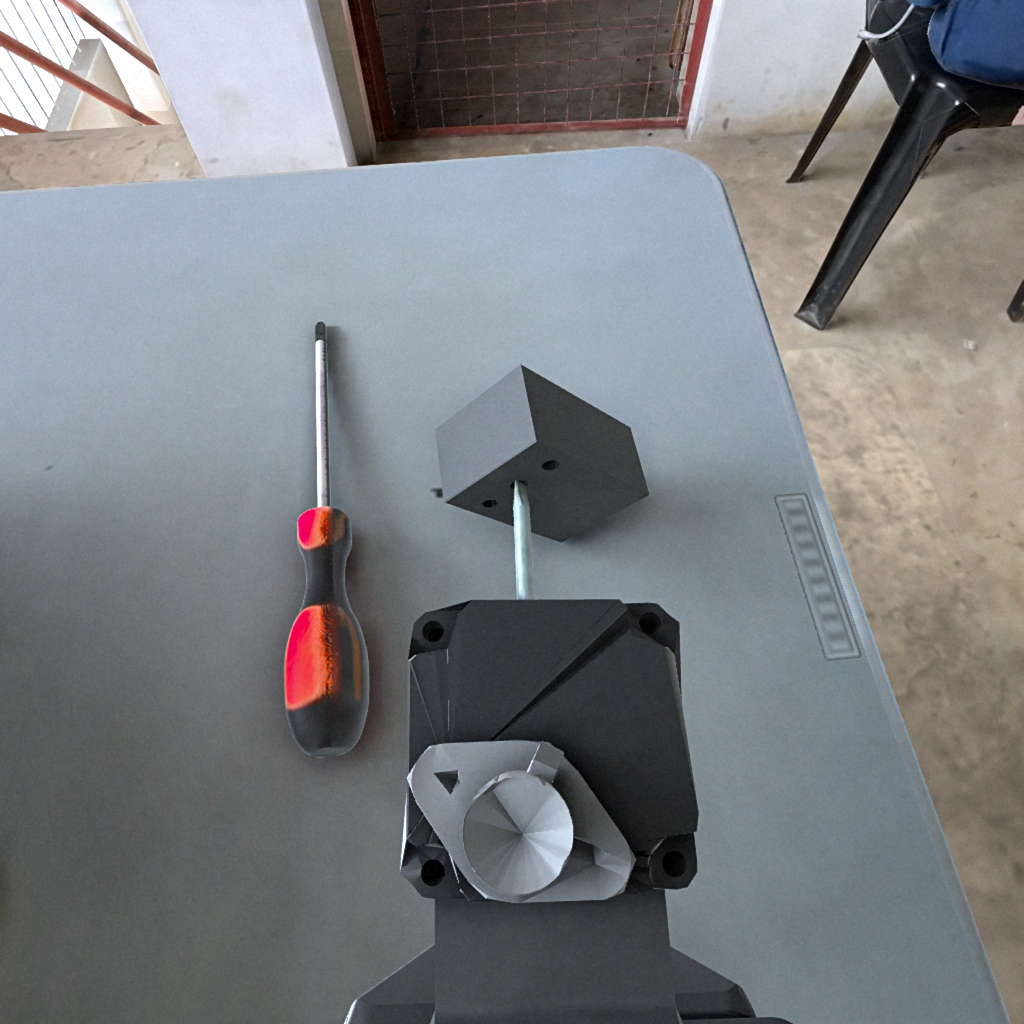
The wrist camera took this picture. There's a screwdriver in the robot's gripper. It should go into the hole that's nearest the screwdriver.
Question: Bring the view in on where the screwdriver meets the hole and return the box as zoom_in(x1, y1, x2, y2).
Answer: zoom_in(470, 460, 570, 560)
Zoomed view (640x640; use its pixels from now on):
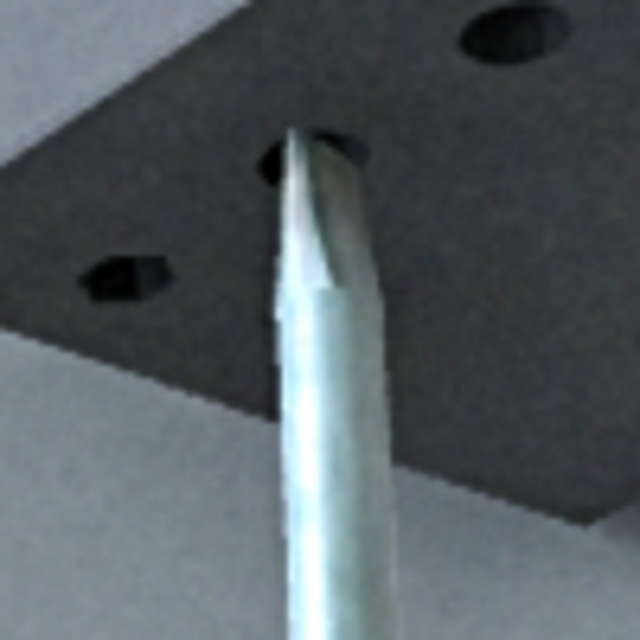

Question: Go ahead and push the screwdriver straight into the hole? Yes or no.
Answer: No. Swing the screwdriver's back end 6.0° right and 10.5° away from the camera, pivoting on its leading end. Move the screwdriver 0.001 m left and 0.005 m away from the camera. Then slide it straight in.

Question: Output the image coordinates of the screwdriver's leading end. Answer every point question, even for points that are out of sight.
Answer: (322, 150)

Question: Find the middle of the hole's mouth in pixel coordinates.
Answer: (314, 161)

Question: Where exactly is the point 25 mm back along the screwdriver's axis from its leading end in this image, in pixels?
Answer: (338, 498)

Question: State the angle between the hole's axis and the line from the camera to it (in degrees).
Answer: 59.7°

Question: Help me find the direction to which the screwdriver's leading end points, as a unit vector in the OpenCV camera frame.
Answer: [-0.03, -0.78, 0.62]

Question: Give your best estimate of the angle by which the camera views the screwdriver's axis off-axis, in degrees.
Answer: 49.4°

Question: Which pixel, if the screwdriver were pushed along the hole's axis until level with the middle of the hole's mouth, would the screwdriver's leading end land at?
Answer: (316, 118)

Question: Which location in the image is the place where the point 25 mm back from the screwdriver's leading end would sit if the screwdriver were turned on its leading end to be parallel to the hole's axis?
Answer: (393, 534)

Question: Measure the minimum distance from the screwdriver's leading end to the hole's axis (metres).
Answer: 0.005 m

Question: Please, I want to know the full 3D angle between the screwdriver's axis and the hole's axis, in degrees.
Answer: 12.1°
